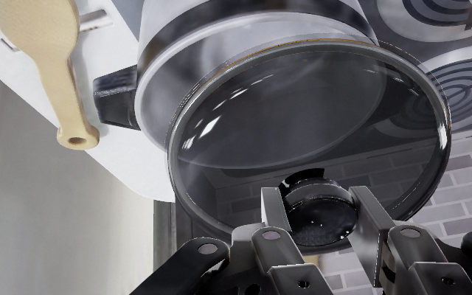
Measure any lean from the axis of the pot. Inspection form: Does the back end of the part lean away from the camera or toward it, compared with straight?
The back end leans 18° toward the camera.

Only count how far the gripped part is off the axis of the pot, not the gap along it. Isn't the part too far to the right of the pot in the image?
Yes

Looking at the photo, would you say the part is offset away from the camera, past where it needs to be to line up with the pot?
No

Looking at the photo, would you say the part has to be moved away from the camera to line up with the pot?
Yes
